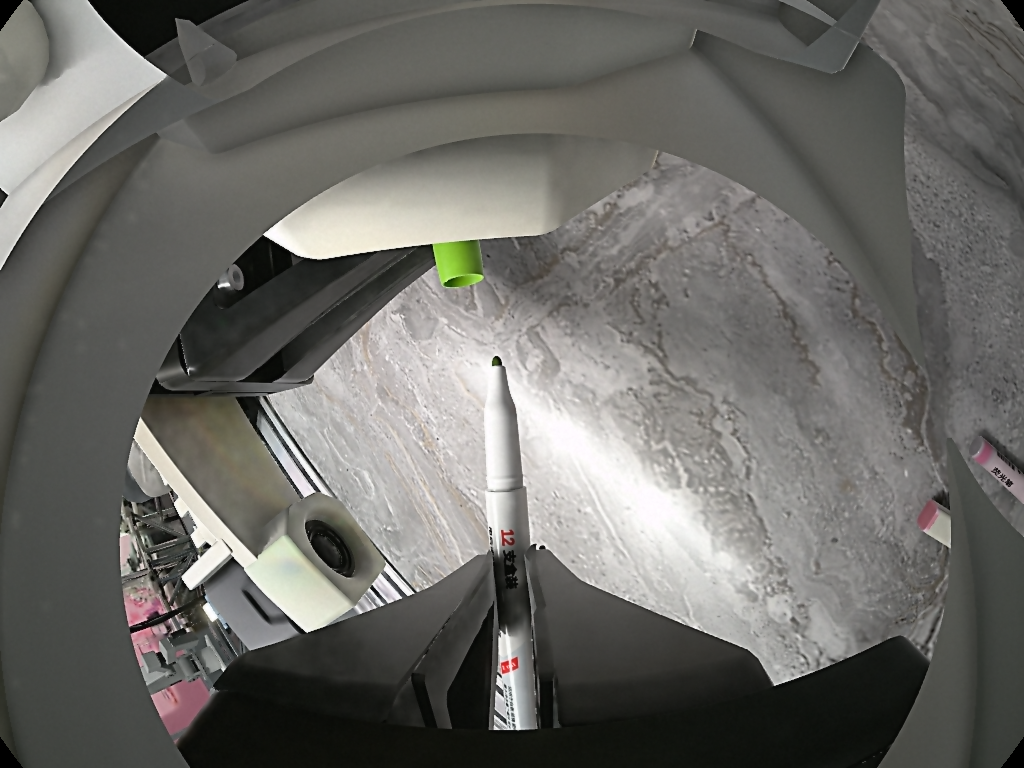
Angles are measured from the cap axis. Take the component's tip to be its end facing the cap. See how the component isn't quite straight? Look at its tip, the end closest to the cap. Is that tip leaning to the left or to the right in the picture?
Right
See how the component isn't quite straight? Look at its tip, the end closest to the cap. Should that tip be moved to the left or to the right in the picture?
Left
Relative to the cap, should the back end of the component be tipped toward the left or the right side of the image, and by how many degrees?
Toward the right side, 7 degrees
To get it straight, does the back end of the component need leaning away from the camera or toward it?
Away from the camera
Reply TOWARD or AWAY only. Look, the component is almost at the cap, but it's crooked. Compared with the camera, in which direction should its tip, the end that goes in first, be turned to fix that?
TOWARD
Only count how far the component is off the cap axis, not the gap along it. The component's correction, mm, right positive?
-5 mm
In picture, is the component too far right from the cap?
Yes
